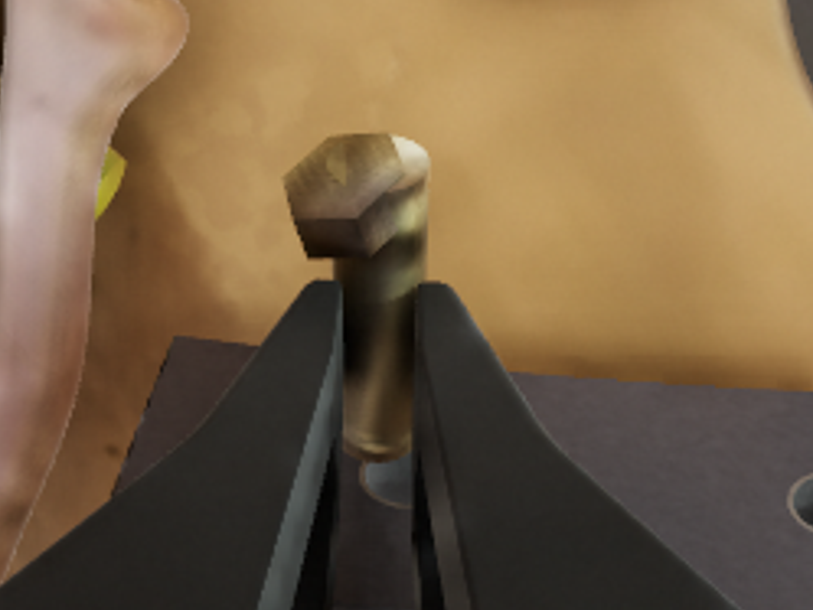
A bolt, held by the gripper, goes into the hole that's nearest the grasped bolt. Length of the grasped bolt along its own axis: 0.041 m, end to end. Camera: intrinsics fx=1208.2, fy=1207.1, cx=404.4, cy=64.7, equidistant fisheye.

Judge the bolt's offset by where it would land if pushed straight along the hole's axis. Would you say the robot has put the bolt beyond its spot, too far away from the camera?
No
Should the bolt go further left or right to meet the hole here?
right
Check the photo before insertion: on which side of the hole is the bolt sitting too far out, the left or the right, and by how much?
The left, 3.4 mm
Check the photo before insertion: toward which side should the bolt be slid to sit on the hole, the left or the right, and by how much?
The right, 3.4 mm
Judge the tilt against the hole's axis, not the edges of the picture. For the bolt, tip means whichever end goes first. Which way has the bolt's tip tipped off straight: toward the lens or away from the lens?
Away from the lens, by 4°.
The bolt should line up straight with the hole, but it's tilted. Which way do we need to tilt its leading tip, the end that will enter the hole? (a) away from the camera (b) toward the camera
b
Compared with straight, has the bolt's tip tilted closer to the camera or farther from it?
Farther from the camera.
